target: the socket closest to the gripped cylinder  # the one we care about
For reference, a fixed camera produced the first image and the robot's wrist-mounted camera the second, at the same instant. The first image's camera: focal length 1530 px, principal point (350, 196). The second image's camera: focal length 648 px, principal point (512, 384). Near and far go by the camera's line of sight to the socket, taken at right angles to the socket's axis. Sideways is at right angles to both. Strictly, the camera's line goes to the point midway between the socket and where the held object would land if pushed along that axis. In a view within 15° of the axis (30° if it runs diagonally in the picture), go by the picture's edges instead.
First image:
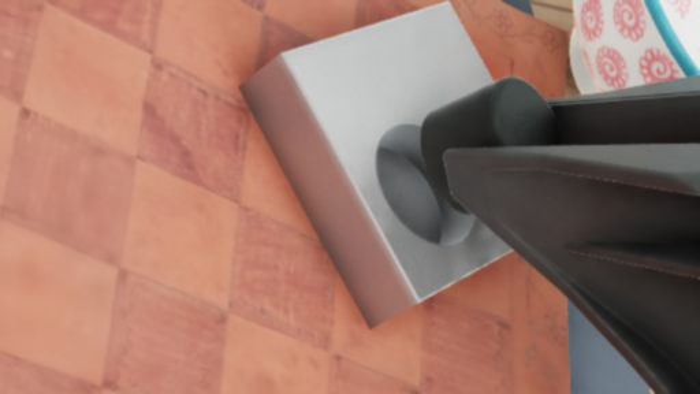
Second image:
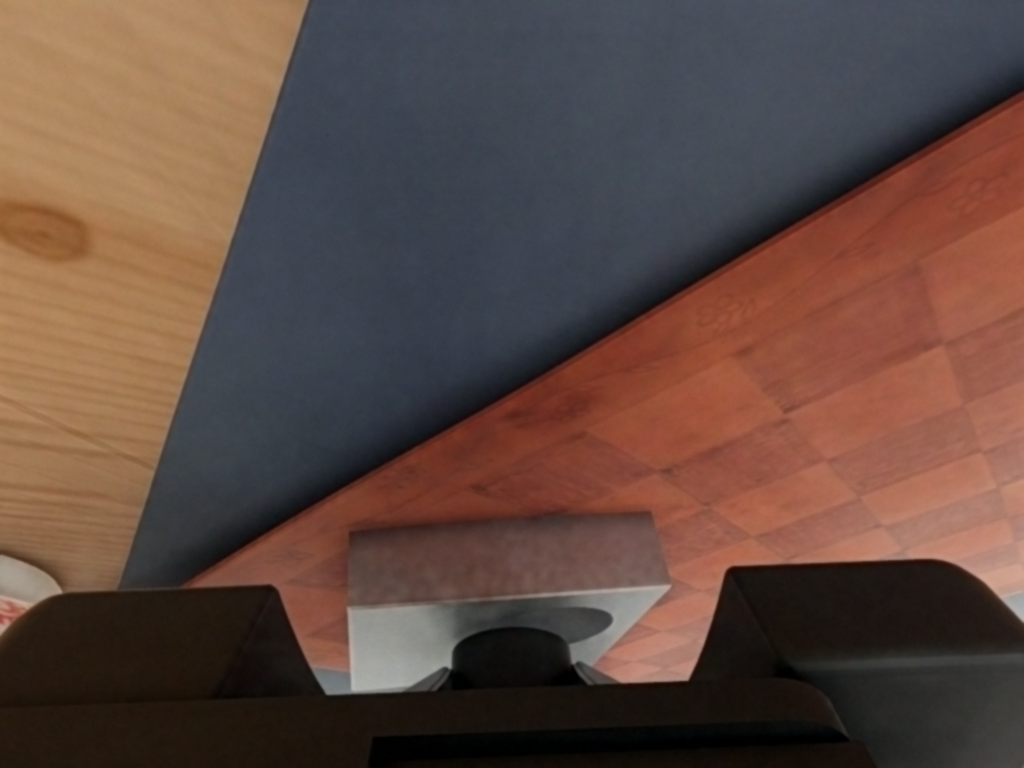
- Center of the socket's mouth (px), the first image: (426, 183)
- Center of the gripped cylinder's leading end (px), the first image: (455, 162)
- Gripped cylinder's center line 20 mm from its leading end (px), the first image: (519, 135)
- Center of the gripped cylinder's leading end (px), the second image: (511, 652)
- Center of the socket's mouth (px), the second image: (546, 630)
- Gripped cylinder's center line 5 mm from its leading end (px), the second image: (512, 673)
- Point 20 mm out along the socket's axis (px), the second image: (560, 719)
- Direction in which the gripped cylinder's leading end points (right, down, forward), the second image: [-0.04, -0.70, 0.71]
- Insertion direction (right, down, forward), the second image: [-0.13, -0.79, 0.60]
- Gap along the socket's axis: 4.0 mm
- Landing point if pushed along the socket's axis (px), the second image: (509, 635)
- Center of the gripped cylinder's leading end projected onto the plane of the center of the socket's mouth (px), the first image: (444, 168)

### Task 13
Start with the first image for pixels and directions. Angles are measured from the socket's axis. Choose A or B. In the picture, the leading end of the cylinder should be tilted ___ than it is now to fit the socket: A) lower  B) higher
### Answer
A

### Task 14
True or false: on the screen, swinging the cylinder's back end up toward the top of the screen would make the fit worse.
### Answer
False

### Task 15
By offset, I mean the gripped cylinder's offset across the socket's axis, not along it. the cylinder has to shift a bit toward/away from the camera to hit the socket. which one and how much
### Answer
toward, 9.3 mm

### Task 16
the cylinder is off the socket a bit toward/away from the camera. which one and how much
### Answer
away, 9.3 mm

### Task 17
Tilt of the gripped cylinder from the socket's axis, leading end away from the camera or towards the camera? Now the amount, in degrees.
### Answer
Towards, 5.9°

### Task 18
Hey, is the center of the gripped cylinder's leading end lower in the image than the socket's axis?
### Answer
No

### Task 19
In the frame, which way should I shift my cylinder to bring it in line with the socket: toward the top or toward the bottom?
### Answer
bottom

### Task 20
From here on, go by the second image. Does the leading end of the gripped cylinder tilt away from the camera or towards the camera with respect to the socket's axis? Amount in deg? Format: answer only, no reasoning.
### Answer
Away, 8.7°
